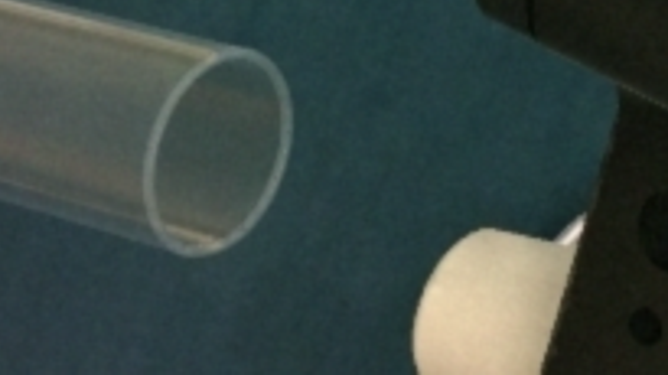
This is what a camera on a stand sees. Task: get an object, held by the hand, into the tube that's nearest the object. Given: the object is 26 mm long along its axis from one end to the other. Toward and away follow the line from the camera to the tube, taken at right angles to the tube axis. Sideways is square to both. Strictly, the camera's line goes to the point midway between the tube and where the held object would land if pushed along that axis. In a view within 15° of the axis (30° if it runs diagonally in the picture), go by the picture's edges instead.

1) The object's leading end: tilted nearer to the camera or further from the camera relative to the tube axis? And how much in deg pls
Nearer, 1.7°

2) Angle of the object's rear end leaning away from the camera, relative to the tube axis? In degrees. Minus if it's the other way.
+1.7

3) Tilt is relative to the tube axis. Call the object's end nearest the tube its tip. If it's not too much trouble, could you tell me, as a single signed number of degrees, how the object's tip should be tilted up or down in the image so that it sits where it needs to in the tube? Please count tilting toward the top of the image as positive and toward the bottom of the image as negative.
-4.1°

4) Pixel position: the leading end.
(459, 305)

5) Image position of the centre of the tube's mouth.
(225, 153)

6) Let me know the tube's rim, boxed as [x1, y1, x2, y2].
[158, 61, 286, 246]

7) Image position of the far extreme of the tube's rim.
(280, 170)

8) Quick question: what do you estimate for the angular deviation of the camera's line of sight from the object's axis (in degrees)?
60.2°

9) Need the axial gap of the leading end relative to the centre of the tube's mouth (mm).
29.8 mm

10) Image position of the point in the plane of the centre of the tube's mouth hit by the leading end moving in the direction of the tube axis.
(214, 234)

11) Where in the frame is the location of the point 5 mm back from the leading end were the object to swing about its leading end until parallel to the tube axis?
(503, 318)
